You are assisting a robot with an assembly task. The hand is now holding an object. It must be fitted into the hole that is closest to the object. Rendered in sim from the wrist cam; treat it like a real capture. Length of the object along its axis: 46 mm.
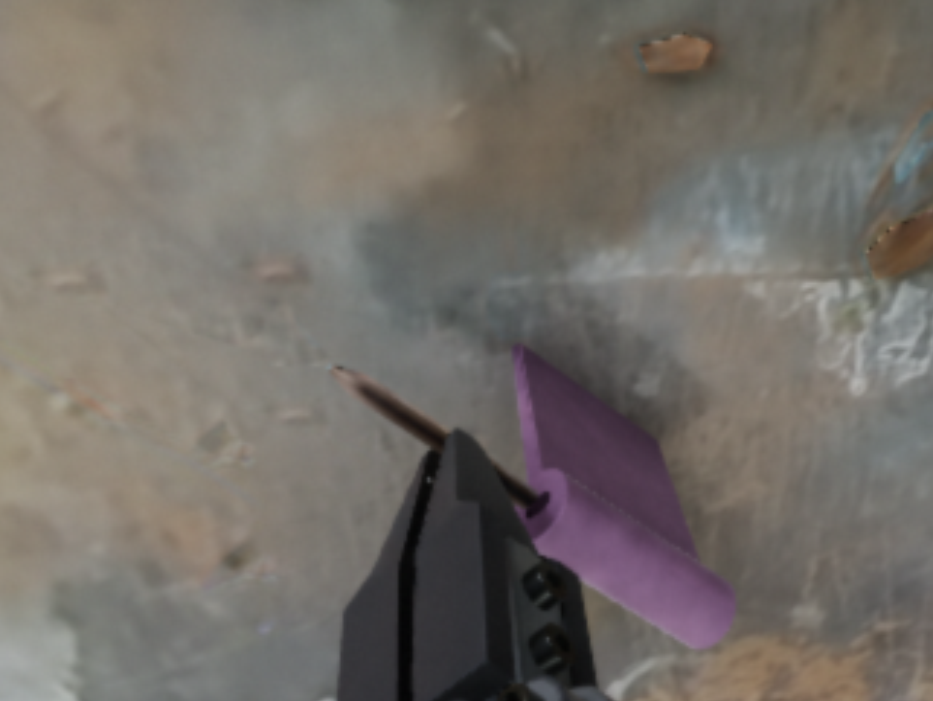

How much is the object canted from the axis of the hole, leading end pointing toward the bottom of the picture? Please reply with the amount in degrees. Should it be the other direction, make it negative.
0.9
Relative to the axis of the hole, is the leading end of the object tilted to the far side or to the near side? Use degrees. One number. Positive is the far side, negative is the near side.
2.4
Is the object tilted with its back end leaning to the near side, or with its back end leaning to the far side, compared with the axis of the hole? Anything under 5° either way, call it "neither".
neither
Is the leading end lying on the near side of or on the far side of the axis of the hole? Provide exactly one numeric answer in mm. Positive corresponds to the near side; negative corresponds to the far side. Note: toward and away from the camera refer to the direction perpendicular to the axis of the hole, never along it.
-2.4
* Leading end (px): (531, 500)
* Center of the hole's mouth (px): (538, 504)
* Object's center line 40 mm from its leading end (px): (358, 386)
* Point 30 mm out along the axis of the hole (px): (406, 420)
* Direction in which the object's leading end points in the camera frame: [0.74, 0.56, 0.38]
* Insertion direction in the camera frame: [0.76, 0.55, 0.34]
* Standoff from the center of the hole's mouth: 0.2 mm
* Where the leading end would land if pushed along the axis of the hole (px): (531, 501)
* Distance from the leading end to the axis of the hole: 2.4 mm
